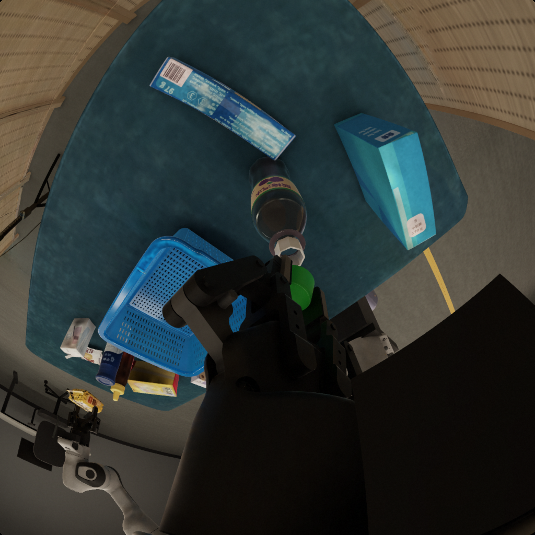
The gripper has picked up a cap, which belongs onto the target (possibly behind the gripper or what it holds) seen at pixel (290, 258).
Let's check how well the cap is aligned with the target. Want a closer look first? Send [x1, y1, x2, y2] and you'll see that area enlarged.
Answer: [250, 200, 350, 300]
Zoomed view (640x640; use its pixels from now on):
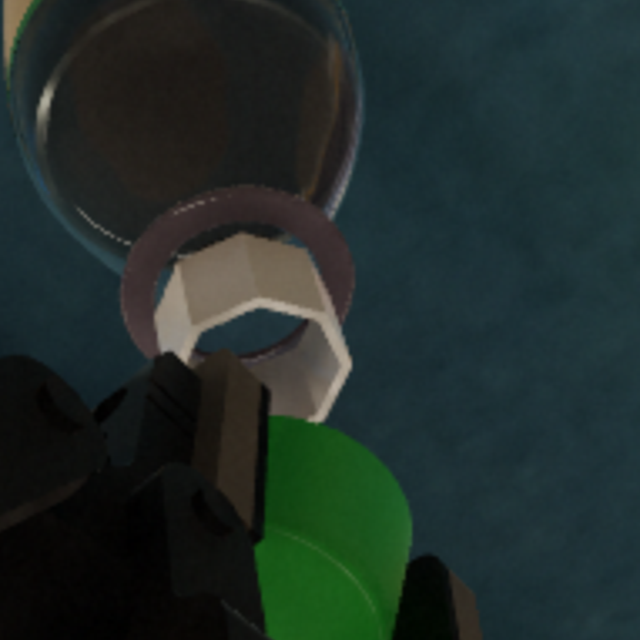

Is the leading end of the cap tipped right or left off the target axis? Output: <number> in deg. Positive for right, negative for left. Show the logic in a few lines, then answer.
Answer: Leading end at [284, 521]
10 mm back along its center line: [268, 574]
If it were straight, that would be at [298, 579]
The difference has a component of 28.1 px left
At about 8.74 px/mm, that's 28.1 / 8.74 = 3.2 mm
Its tail end leans asin(3.2 / 10) = 19° that way, so its leading end points right
=> 19

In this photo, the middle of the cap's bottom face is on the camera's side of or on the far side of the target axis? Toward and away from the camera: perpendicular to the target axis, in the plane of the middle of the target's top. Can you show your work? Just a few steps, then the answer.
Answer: Leading end at [284, 521], target at [259, 374]
Gap along the axis ≈ 32.1 mm
Pushed straight on, it lands at [245, 361]
Its miss has a component of 16.6 px towards the camera
Scale that way ≈ 5.89 px/mm
Offset = 16.6 / 5.89 = 2.8 mm
=> camera's side

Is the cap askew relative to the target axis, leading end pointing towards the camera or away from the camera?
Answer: away

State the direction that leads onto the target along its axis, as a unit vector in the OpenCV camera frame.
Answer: [-0.08, -0.62, 0.78]

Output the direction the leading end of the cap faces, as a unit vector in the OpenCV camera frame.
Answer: [0.26, -0.57, 0.78]
